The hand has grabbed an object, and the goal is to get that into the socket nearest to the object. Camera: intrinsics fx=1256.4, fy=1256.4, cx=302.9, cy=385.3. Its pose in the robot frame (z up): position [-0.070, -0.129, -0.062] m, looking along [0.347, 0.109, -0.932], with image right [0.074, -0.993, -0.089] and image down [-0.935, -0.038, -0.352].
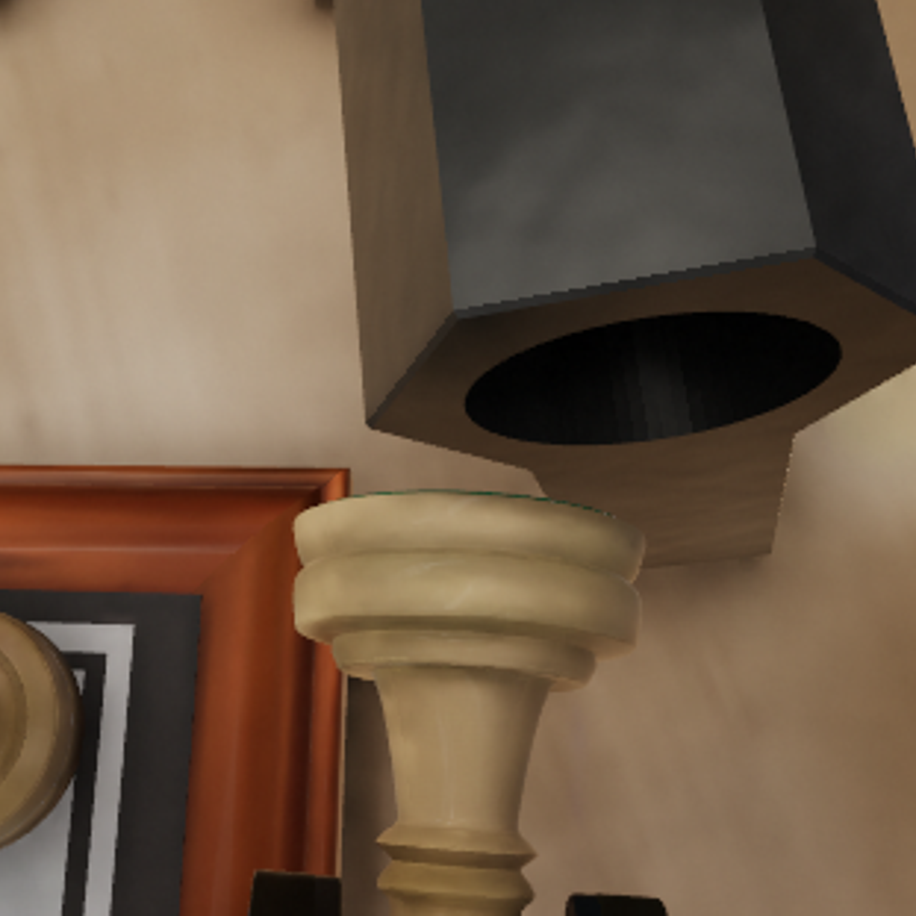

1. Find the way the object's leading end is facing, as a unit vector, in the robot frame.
[1.00, 0.00, 0.03]
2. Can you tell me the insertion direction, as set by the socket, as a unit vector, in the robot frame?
[0.99, 0.13, 0.00]
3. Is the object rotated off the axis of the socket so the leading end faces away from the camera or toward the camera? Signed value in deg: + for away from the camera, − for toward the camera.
-1
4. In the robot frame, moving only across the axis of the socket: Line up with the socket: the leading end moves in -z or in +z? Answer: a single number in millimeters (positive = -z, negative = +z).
1
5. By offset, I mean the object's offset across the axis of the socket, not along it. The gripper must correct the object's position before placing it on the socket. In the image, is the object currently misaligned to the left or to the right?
To the left
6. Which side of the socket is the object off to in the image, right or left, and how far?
Left, 16 mm
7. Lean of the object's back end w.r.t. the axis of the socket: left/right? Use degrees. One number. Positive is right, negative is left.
-8
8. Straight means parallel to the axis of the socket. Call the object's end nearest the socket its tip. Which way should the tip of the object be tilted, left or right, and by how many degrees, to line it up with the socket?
Left, 8 degrees
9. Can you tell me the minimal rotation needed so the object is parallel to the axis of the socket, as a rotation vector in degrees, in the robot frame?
[0, 2, 7]
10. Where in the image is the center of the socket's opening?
(647, 387)
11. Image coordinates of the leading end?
(466, 531)
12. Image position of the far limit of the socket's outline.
(642, 441)
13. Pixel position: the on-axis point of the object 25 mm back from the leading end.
(456, 850)
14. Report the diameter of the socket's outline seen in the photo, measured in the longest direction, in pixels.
380 px
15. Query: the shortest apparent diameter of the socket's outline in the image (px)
123 px
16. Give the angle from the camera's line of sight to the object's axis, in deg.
77°
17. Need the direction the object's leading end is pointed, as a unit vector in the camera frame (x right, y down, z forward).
[0.07, -0.94, 0.32]
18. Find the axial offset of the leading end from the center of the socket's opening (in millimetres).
12 mm
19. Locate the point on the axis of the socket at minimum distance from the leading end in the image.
(668, 518)
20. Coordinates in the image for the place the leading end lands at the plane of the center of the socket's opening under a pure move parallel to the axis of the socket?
(453, 399)
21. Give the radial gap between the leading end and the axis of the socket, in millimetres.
17 mm
